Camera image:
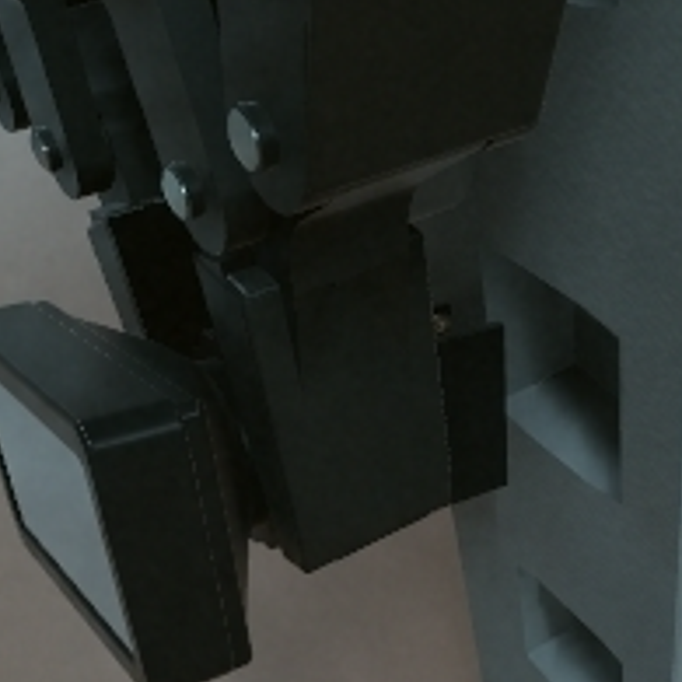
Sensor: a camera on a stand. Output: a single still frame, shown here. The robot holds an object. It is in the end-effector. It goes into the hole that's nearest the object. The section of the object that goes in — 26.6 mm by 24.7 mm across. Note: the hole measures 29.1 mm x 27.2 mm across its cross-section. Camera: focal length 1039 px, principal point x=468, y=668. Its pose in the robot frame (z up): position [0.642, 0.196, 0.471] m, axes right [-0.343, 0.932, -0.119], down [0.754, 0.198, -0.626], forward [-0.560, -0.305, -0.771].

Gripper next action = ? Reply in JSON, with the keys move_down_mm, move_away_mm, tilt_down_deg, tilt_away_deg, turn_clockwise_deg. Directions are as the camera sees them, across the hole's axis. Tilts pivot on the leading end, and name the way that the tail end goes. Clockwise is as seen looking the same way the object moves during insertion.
{"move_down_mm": 5.1, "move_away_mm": -17.7, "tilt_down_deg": 9, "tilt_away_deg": 10, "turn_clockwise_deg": 11}

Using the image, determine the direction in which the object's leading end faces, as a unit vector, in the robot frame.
[-0.81, 0.54, -0.23]

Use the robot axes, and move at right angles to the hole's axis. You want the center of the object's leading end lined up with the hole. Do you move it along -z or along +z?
+z

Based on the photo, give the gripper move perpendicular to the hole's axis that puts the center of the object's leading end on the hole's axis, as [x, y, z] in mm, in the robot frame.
[10.0, 13.7, 7.3]
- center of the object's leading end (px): x=451, y=382
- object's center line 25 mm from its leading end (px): x=298, y=426
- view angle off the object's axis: 58.2°
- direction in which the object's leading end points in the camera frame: [0.81, -0.36, 0.46]
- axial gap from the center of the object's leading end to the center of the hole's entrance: 6 mm
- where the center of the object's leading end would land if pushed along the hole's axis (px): x=484, y=366
